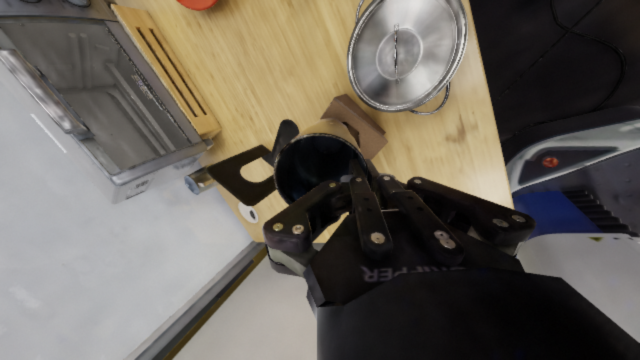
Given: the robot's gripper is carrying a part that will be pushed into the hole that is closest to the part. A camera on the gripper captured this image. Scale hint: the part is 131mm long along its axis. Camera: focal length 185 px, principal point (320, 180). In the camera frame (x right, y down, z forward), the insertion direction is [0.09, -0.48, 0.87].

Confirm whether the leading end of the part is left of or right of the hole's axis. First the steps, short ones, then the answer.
Leading end at (329, 136), hole at (339, 143)
Gap along the axis ≈ 4.1 mm
Pushed straight in, it lands at (329, 135)
Its miss has a component of 10.6 px left
Scale that way ≈ 0.69 px/mm
Offset = 10.6 / 0.69 = 15.4 mm
Final answer: left

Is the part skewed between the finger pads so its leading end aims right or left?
right

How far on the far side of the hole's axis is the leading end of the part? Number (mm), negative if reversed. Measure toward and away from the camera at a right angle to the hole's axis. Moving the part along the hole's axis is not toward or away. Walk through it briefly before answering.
Leading end at (329, 136), hole at (339, 143)
Gap along the axis ≈ 4.1 mm
Pushed straight in, it lands at (329, 135)
Its miss has a component of 6.5 px towards the camera
Scale that way ≈ 0.68 px/mm
Offset = 6.5 / 0.68 = 9.6 mm
Final answer: -9.6

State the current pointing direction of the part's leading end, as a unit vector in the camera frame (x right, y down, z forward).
[0.10, -0.48, 0.87]

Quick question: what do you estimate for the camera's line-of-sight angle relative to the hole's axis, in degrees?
17°
